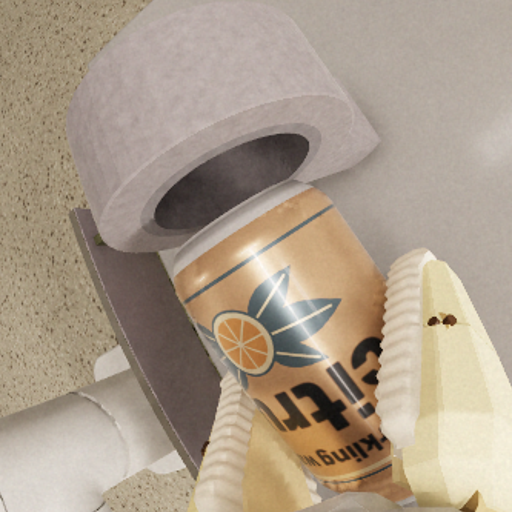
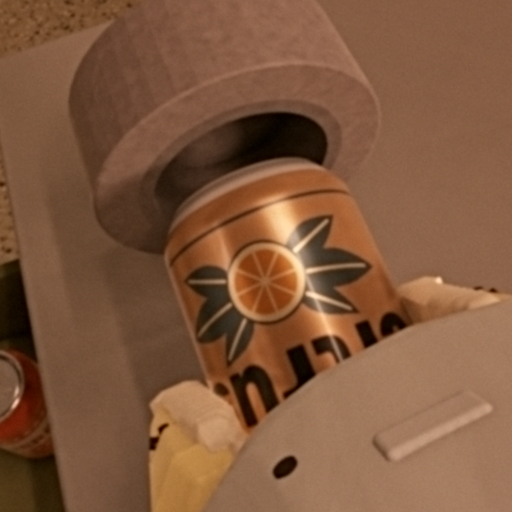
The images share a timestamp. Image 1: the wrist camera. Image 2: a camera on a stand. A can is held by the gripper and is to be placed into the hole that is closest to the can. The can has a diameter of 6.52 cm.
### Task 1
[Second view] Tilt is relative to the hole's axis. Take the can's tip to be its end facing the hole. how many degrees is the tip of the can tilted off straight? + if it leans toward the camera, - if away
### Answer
+10°
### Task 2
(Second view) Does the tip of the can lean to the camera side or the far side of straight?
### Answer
It leans to the camera side, by 10°.
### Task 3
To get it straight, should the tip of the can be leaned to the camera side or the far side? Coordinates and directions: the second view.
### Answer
Lean it 10° to the far side.
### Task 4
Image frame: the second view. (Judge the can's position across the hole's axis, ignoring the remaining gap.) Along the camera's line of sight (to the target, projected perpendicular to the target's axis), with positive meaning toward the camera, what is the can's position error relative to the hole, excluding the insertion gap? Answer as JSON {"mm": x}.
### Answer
{"mm": 6.8}
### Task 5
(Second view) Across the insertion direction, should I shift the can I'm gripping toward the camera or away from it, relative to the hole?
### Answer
I should shift it away from the camera.
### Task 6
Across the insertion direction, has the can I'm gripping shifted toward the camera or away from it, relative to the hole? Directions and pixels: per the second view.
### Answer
It has shifted toward the camera.
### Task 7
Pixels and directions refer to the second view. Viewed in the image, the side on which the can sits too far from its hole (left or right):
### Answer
Left
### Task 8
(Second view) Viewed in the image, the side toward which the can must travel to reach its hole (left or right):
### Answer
Right
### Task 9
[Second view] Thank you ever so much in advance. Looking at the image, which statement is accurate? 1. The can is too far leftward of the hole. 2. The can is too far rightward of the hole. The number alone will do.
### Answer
1
